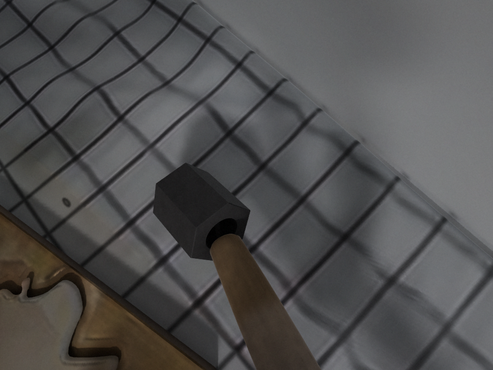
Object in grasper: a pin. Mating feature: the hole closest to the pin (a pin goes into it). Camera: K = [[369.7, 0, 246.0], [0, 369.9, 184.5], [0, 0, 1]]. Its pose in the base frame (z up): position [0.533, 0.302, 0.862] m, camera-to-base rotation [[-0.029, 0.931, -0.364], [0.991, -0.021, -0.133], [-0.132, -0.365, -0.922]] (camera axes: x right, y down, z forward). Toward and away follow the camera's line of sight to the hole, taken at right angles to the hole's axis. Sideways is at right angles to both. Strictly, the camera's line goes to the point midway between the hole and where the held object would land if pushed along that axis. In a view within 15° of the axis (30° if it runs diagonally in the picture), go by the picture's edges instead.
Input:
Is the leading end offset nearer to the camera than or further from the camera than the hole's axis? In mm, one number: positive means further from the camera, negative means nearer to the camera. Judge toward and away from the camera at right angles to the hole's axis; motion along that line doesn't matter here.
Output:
0.2
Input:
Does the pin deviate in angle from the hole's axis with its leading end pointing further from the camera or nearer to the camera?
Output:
Nearer
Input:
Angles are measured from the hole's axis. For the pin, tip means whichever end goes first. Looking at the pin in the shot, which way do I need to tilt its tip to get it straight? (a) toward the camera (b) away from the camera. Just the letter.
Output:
b
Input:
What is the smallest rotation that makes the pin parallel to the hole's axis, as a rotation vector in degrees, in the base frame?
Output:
[-1, -5, 14]
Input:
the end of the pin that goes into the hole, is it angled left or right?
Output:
right
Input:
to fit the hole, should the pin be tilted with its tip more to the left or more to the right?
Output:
left
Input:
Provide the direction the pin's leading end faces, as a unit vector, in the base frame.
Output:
[-0.85, -0.49, -0.21]
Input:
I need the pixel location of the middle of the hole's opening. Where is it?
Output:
(221, 233)
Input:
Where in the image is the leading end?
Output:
(223, 241)
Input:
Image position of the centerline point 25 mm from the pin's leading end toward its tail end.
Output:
(242, 280)
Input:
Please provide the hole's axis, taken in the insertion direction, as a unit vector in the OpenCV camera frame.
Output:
[-0.62, -0.52, 0.58]
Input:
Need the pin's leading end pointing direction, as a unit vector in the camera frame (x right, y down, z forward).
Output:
[-0.43, -0.70, 0.57]
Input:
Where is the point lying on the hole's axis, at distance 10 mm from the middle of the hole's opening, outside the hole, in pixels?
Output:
(232, 245)
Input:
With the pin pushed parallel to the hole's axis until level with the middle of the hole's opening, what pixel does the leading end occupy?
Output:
(219, 236)
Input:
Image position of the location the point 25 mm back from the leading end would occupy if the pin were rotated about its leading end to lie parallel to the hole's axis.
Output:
(252, 271)
